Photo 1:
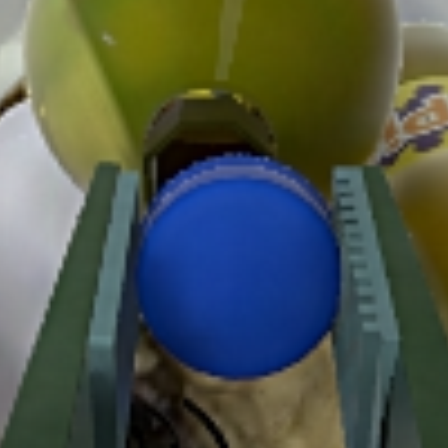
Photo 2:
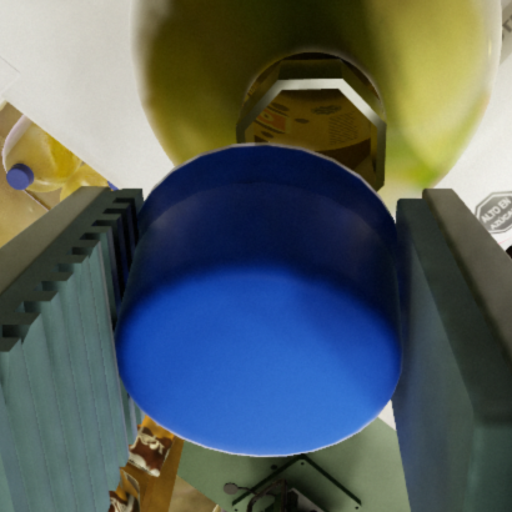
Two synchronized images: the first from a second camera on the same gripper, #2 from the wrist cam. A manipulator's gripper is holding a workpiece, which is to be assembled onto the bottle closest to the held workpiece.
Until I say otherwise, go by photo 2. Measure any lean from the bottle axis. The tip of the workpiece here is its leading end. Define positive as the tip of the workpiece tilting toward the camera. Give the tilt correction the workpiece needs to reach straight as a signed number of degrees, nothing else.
-13
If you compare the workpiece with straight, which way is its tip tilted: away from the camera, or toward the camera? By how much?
Toward the camera, 13 degrees
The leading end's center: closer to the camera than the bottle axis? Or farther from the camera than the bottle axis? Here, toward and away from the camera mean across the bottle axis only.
Farther
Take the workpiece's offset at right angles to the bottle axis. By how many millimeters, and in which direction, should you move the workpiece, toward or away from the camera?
1.9 mm toward the camera
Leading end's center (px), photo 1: [238, 256]
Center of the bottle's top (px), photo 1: [209, 181]
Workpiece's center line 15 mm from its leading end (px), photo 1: [239, 277]
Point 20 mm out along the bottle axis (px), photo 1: [208, 224]
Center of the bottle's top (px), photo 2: [310, 156]
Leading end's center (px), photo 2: [267, 262]
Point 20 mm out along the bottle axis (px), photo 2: [308, 203]
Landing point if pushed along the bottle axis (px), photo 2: [280, 165]
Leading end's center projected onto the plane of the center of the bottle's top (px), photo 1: [235, 174]
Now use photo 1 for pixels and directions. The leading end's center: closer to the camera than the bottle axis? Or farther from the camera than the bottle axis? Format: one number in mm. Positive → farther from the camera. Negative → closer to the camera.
-1.4
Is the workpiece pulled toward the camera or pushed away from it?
pulled
